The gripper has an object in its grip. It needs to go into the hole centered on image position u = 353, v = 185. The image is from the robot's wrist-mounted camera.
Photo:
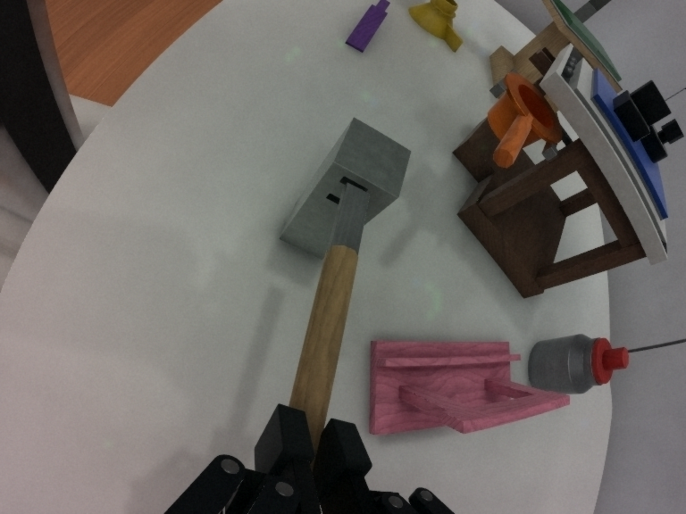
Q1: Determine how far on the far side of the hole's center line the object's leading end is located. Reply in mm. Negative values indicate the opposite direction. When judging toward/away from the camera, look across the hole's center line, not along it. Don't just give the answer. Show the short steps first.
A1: Leading end at (356, 190), hole at (353, 185)
Gap along the axis ≈ 6.9 mm
Pushed straight in, it lands at (361, 176)
Its miss has a component of 11.0 px nearer to the camera
Scale that way ≈ 1.54 px/mm
Offset = 11.0 / 1.54 = 7.1 mm
Answer: -7.1
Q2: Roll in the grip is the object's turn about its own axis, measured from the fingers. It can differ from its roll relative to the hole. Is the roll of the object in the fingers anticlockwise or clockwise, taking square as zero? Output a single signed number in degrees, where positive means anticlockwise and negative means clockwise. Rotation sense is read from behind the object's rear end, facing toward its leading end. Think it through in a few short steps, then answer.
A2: Across its leading end, its midline runs from (345, 184) to (367, 195)
Square in the fingers, that would run from (345, 184) to (367, 195)
So it's rolled about 0°
Answer: 0
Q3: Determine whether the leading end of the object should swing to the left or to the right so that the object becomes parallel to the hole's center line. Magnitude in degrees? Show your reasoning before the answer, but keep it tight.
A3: Leading end at (356, 190)
50 mm back along its center line: (328, 315)
If it were straight, that would be at (311, 314)
The difference has a component of 16.1 px to the right
At about 3.27 px/mm, that's 16.1 / 3.27 = 4.9 mm
Its rear end leans asin(4.9 / 50) = 6° that way, so its leading end points to the left
Answer: right, 6°
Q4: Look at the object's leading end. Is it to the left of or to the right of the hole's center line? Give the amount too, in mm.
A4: right, 1.7 mm
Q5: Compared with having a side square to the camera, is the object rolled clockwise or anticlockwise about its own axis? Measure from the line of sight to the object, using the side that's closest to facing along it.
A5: clockwise
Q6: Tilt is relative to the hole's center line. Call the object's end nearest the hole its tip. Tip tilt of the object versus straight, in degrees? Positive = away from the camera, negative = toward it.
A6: +5°
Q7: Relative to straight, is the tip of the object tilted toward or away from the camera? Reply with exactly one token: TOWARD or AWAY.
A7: AWAY
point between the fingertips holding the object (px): (302, 429)
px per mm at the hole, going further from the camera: 1.5
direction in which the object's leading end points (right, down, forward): [0.19, -0.85, 0.49]
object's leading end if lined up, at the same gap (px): (348, 198)
